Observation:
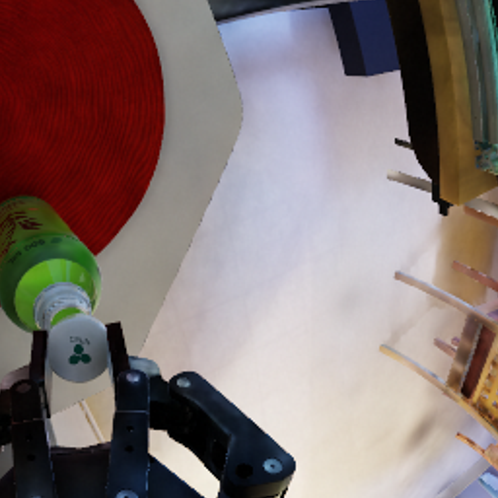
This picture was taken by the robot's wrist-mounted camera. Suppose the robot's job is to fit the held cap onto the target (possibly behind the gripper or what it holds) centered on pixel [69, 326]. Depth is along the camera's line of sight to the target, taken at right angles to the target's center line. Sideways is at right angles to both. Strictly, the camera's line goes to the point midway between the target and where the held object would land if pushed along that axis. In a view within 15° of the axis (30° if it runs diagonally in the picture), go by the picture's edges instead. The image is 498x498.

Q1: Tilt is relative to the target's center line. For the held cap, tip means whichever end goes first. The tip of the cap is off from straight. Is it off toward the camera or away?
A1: away
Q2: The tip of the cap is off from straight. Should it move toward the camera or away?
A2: toward
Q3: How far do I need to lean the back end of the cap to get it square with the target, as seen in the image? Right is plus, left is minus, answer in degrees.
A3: 5°
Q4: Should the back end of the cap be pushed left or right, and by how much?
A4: Right, 5°
